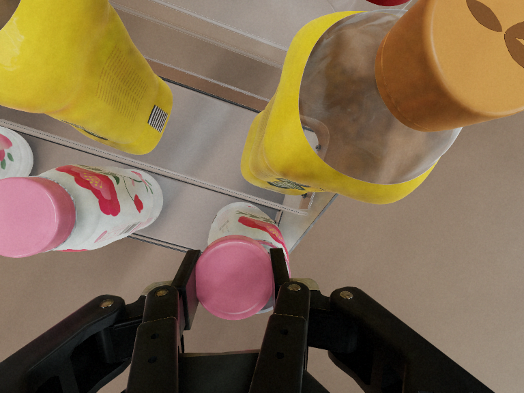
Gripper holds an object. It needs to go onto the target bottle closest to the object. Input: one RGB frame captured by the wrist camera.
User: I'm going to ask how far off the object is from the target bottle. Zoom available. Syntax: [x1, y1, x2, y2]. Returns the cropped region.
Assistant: [140, 180, 330, 370]
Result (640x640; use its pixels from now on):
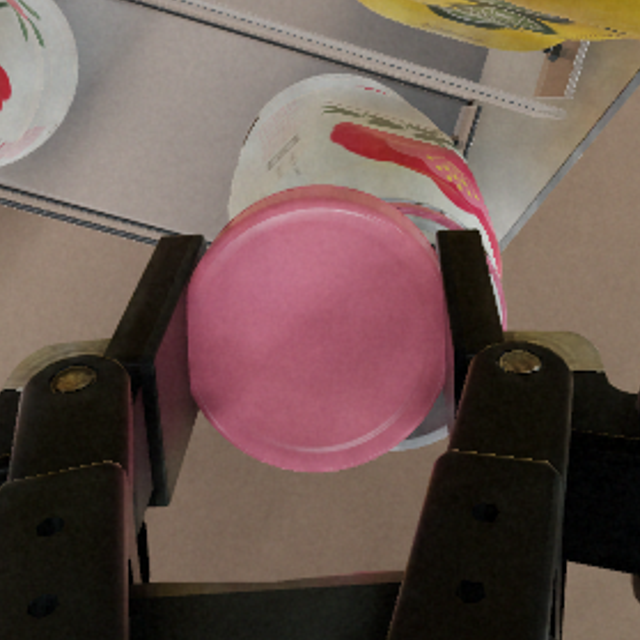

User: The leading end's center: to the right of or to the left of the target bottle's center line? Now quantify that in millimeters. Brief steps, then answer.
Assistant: Leading end at [321, 315], target bottle at [398, 345]
Gap along the axis ≈ 3.8 mm
Pushed straight on, it lands at [320, 308]
Its miss has a component of 67.0 px left
Scale that way ≈ 6.34 px/mm
Offset = 67.0 / 6.34 = 10.6 mm
Final answer: 10.6 mm left

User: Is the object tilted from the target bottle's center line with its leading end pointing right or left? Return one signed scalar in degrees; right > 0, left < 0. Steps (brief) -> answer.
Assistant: Leading end at [321, 315]
10 mm back along its center line: [317, 333]
If it were straight, that would be at [323, 335]
The difference has a component of 6.0 px left
At about 7.0 px/mm, that's 6.0 / 7.0 = 0.9 mm
Its back end leans asin(0.9 / 10) = 5° that way, so its leading end points right
Final answer: 5

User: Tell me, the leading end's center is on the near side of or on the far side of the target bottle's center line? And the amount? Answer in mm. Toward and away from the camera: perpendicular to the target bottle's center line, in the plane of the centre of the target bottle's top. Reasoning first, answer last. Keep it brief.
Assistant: Leading end at [321, 315], target bottle at [398, 345]
Gap along the axis ≈ 3.8 mm
Pushed straight on, it lands at [320, 308]
Its miss has a component of 56.7 px to the near side
Scale that way ≈ 6.21 px/mm
Offset = 56.7 / 6.21 = 9.1 mm
Final answer: 9.1 mm to the near side

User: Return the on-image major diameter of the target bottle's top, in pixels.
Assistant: 220

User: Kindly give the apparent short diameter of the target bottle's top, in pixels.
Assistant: 210

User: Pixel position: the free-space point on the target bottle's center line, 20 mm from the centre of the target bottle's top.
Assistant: [414, 390]

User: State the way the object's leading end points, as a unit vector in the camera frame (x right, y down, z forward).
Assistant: [-0.03, -0.01, 1.00]

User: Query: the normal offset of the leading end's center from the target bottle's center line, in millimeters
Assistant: 14.0

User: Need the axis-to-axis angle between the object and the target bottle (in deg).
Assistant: 6
